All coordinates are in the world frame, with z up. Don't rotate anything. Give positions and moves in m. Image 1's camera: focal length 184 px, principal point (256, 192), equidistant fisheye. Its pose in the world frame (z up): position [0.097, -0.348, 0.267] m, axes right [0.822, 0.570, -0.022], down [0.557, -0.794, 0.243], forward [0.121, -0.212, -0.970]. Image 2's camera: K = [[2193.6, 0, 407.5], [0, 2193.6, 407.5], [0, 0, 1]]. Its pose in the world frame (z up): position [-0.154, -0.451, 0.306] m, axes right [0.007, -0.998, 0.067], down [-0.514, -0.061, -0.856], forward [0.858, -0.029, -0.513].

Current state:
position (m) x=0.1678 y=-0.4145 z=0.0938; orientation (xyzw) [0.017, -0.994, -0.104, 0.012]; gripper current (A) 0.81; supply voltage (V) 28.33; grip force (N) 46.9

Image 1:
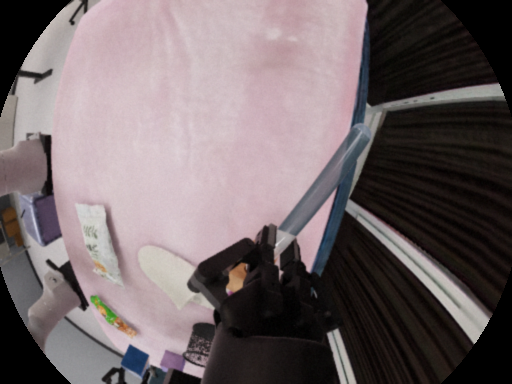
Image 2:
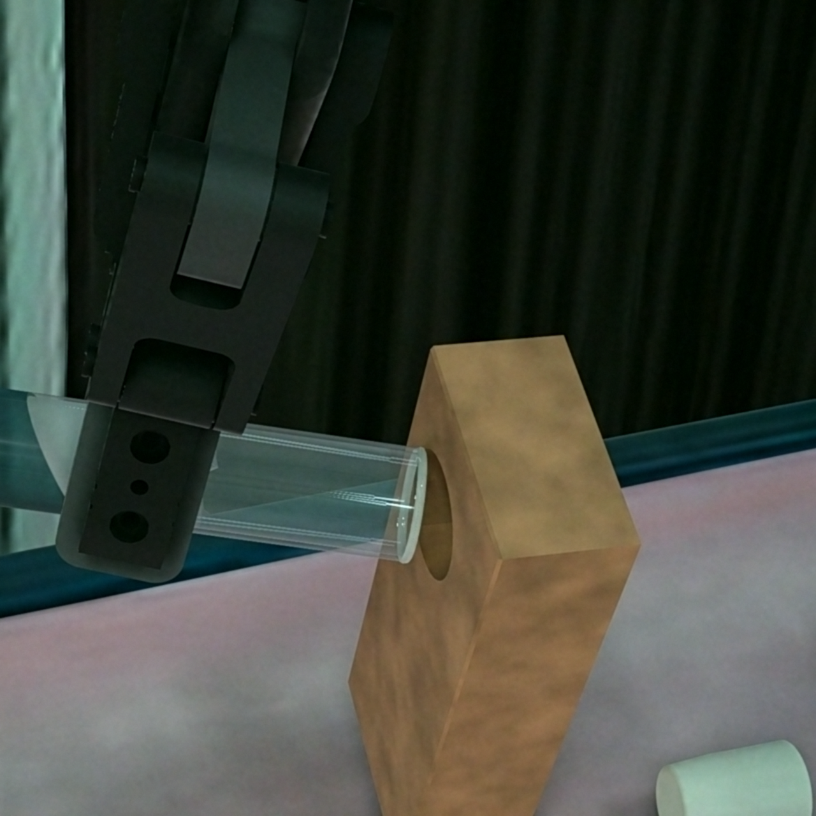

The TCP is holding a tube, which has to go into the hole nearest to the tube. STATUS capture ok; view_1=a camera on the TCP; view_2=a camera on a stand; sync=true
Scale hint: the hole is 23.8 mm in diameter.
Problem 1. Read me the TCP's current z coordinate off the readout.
0.0938 m
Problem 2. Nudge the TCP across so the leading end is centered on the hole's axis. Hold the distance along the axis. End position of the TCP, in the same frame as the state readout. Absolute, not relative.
x=0.1691 y=-0.4141 z=0.0905
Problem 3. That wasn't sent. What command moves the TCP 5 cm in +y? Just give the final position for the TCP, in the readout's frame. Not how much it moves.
x=0.1678 y=-0.3645 z=0.0938
